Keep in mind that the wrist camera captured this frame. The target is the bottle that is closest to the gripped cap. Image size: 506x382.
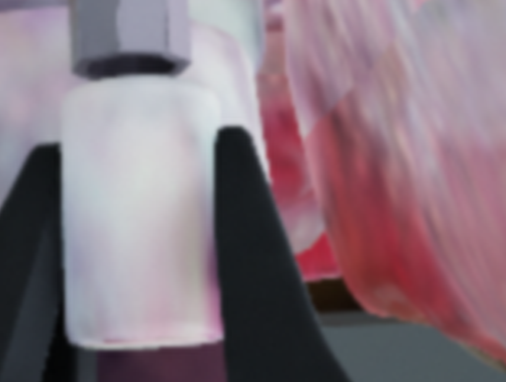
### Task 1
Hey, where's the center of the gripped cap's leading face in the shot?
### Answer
[139, 95]
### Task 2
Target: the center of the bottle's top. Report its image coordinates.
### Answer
[131, 67]
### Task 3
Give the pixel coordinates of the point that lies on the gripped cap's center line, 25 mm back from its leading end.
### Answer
[149, 333]
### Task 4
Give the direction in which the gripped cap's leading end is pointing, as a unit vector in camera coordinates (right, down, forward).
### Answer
[-0.04, -0.97, 0.22]
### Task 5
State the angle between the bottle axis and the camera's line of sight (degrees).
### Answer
74°
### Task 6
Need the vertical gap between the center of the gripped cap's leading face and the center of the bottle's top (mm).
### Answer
3 mm
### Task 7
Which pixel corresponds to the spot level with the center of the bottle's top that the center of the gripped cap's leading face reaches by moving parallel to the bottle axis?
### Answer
[138, 71]
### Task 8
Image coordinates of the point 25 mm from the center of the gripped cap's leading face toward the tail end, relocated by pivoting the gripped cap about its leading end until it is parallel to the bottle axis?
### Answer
[151, 333]
